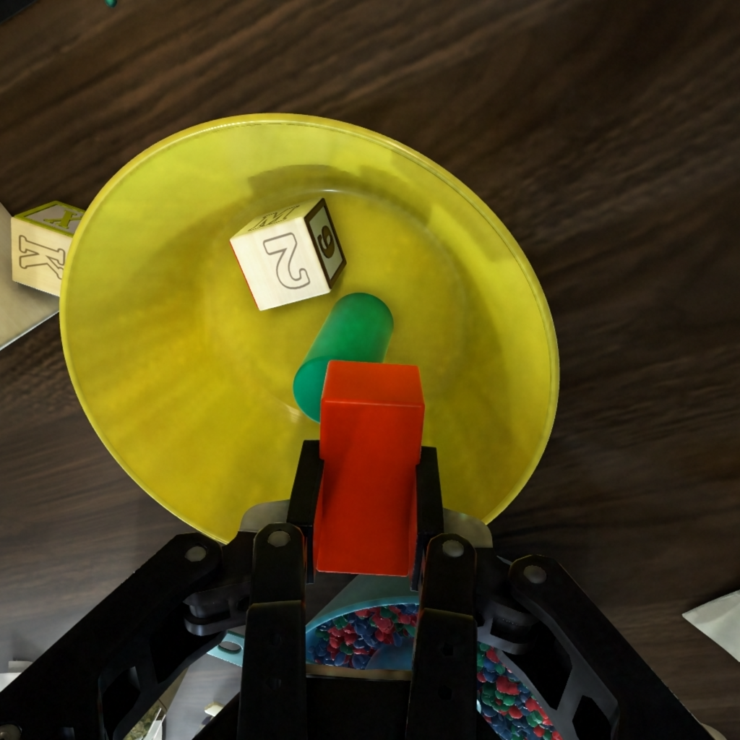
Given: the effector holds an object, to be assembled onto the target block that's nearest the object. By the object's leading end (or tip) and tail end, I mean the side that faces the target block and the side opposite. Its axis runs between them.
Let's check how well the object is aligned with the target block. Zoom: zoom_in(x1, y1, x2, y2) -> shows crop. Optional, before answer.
zoom_in(230, 320, 530, 620)
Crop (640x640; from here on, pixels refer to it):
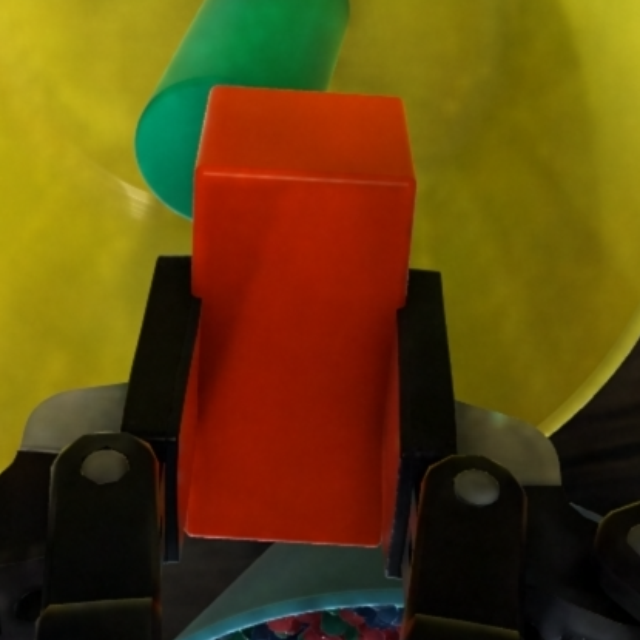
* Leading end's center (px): [296, 264]
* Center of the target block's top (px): [216, 157]
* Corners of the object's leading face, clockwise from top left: [210, 82], [404, 93], [373, 427], [200, 417]
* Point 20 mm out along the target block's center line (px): [186, 223]
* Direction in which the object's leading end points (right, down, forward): [0.02, -0.38, 0.92]
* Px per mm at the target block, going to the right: 6.1
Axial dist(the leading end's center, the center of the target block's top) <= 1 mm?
No
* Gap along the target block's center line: 13.0 mm
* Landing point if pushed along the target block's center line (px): [310, 219]
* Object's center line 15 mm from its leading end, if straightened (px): [279, 322]
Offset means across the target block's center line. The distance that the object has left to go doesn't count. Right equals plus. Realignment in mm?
-18.0 mm
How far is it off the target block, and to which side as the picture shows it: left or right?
18.0 mm to the right
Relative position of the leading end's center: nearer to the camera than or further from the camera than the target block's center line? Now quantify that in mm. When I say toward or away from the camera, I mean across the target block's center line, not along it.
5.1 mm further
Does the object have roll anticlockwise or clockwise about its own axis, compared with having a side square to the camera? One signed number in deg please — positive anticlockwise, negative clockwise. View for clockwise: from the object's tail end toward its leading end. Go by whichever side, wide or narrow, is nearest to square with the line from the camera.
-0.9
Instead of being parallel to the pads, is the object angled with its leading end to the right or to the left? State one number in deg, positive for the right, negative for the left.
+0.2
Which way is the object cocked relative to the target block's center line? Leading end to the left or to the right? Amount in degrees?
6.4 degrees left
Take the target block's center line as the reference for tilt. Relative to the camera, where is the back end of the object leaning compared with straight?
Toward the camera
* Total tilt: 10.5 degrees
